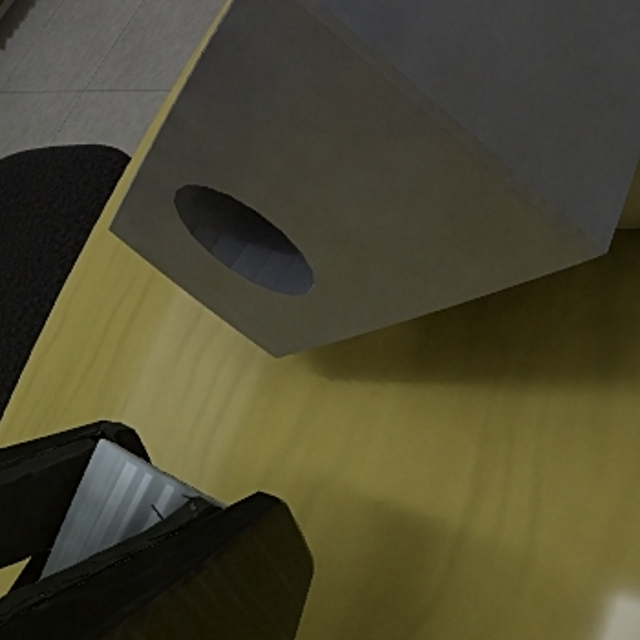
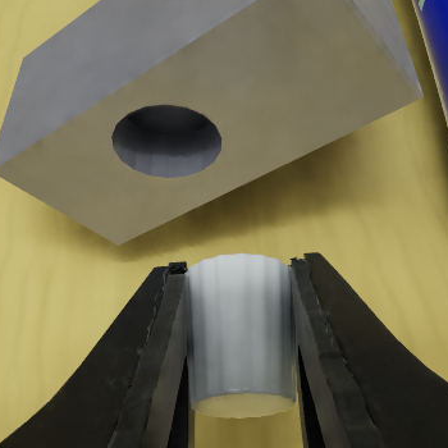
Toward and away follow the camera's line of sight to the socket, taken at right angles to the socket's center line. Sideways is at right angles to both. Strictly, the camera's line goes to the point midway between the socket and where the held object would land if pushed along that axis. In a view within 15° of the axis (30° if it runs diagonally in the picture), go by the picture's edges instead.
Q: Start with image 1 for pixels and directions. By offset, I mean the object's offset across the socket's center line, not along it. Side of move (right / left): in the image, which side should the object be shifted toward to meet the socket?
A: Left
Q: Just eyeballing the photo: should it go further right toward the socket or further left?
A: It should go further left.
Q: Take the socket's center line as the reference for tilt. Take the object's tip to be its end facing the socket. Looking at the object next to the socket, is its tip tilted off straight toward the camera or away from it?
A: Its tip is tilted off toward the camera.
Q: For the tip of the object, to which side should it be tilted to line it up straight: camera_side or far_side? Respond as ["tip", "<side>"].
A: ["tip", "far_side"]
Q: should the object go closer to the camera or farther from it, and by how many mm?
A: farther from the camera, 9.3 mm
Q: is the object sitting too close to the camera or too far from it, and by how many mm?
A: too close to the camera, 9.3 mm
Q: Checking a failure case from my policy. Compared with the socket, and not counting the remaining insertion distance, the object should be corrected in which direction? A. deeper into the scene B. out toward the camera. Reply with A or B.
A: A
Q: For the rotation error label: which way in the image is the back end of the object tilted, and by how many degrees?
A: Right, 4°
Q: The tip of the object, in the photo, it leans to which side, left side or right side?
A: left
